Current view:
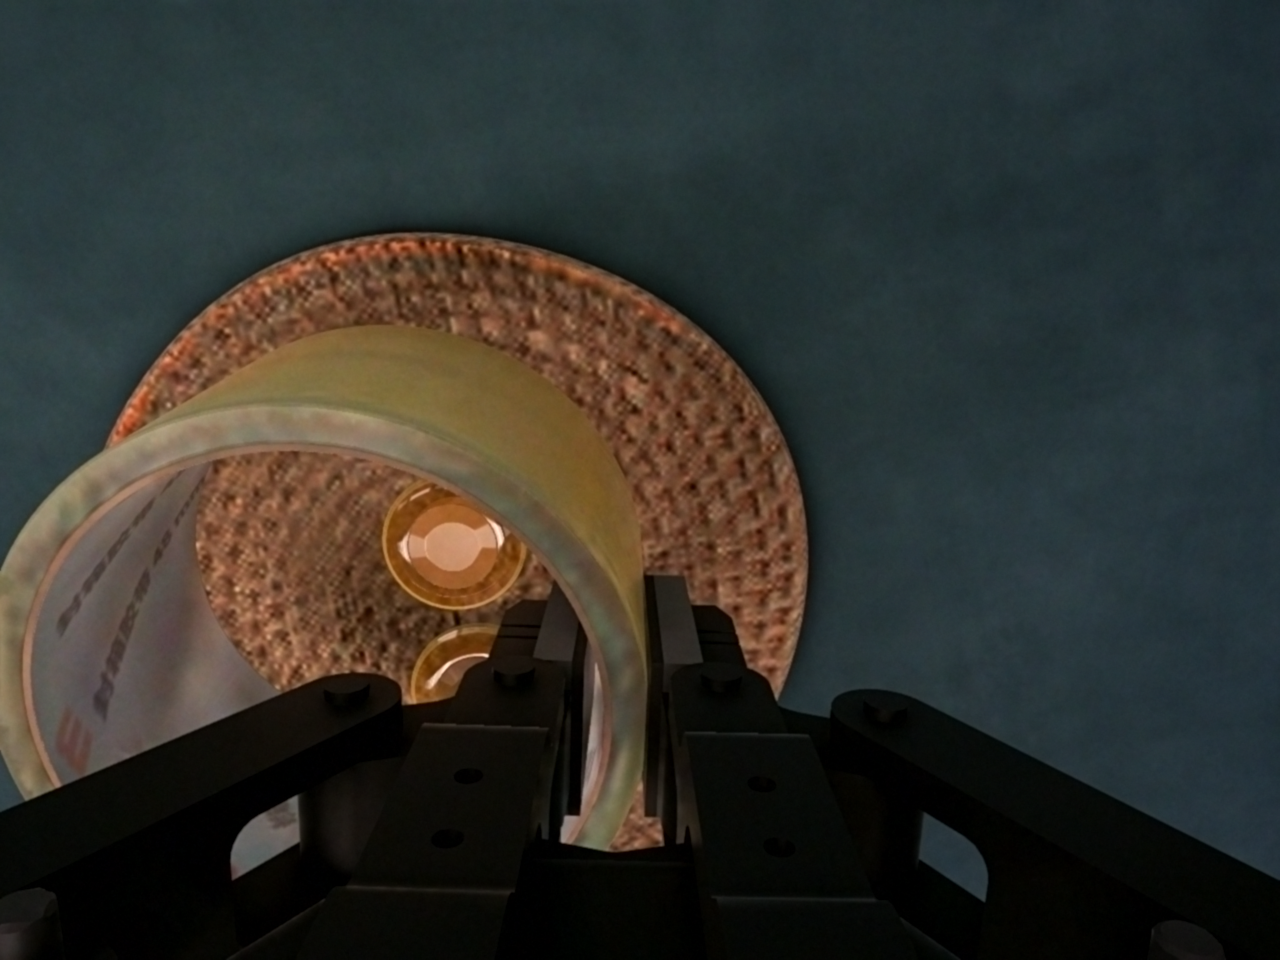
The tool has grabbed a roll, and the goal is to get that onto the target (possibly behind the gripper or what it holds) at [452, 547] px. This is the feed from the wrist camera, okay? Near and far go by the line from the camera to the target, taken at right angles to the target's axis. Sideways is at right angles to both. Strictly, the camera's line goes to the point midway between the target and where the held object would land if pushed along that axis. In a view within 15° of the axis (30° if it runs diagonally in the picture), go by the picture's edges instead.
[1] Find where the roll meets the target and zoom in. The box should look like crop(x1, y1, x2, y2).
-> crop(130, 190, 860, 920)
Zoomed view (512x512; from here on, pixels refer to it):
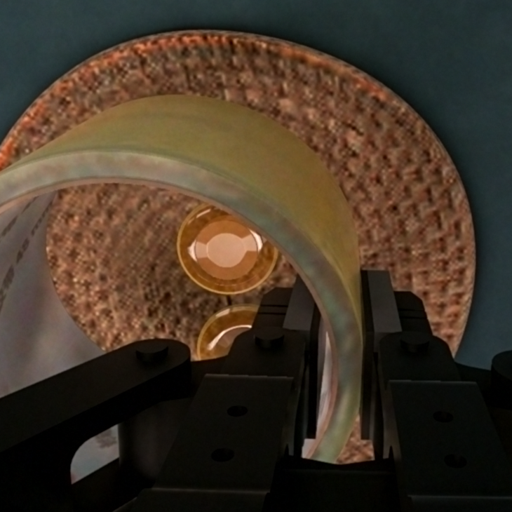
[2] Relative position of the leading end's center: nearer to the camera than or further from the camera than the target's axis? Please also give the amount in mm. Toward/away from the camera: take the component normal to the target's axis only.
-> 0.4 mm nearer
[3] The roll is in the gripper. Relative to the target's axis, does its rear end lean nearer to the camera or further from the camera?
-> further
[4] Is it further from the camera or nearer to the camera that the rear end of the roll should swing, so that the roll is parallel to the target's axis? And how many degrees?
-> 5 deg nearer
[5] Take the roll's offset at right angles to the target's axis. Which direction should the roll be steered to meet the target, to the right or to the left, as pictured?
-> It should be steered to the right.
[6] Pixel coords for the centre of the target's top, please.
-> (226, 250)
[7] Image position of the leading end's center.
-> (192, 260)
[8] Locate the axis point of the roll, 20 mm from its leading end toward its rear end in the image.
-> (174, 294)
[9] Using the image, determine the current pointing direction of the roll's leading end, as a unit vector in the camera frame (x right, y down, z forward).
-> [-0.02, -0.33, 0.94]
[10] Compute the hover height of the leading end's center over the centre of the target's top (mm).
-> 19.0
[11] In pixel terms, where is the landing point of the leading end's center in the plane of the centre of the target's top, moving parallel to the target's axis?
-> (205, 238)
